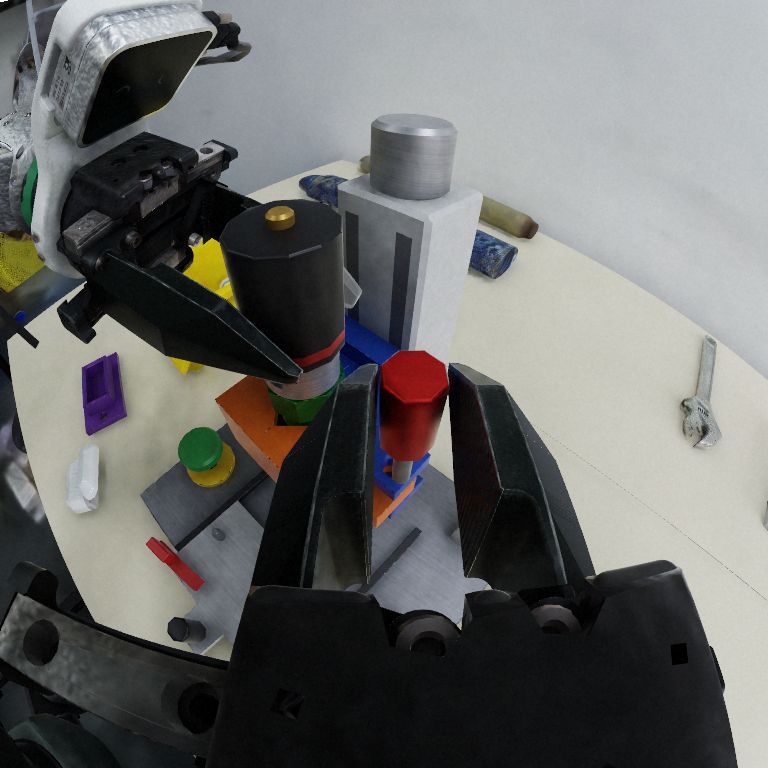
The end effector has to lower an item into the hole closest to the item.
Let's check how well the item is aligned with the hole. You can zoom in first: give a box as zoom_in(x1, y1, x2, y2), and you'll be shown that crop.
zoom_in(340, 430, 450, 540)
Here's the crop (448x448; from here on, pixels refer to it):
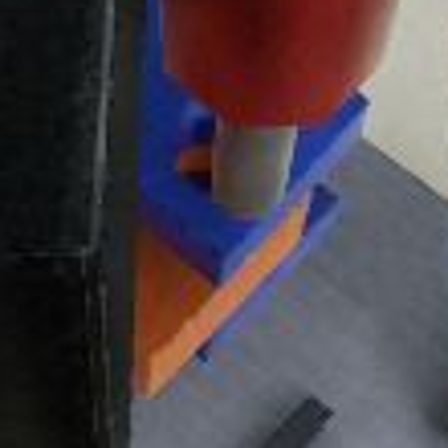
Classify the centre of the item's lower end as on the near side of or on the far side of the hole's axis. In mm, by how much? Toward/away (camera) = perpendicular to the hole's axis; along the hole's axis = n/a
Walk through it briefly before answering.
Leading end at [244, 207], hole at [214, 147]
Gap along the axis ≈ 4.5 mm
Pushed straight in, it lands at [240, 227]
Its miss has a component of 74.4 px to the near side
Scale that way ≈ 9.79 px/mm
Offset = 74.4 / 9.79 = 7.6 mm
So: near side, 7.6 mm
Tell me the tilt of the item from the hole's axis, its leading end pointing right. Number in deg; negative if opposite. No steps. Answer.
1
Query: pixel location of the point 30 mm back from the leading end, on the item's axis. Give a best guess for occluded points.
[266, 54]
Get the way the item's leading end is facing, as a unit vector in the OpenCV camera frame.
[-0.01, 0.59, 0.81]
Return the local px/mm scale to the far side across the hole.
9.6
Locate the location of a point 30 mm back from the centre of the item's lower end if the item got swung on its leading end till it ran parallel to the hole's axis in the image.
[276, 39]
